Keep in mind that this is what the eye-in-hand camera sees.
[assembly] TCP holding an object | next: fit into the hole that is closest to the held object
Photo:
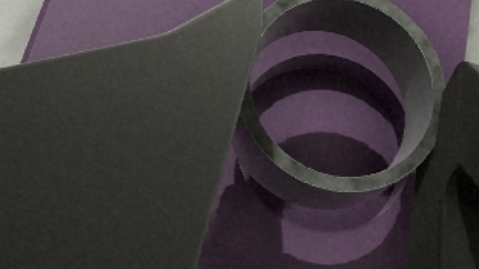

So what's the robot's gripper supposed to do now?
Shift the object 3.5 mm to the right. Then slide it straight in.
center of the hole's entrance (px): [326, 139]
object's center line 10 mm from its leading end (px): [342, 86]
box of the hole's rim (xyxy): [235, 54, 412, 231]
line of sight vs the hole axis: 22 degrees
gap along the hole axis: 12.5 mm
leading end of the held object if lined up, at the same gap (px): [348, 113]
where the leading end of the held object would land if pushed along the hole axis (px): [303, 135]
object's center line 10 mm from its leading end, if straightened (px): [342, 85]
